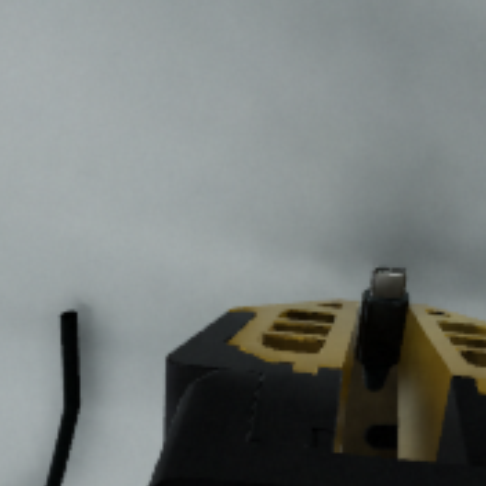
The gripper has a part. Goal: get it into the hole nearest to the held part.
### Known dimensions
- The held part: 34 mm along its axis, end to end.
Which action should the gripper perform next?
Shift the part 6.0 mm to the right and 2.8 mm nearer to the camera. Then slide it straight in.
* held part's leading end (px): x=373, y=385
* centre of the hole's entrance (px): x=390, y=436
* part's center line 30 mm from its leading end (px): x=388, y=285
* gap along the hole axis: 12.5 mm
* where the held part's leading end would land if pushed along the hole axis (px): x=368, y=423
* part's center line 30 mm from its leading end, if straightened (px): x=388, y=283
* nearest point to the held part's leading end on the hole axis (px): x=396, y=397
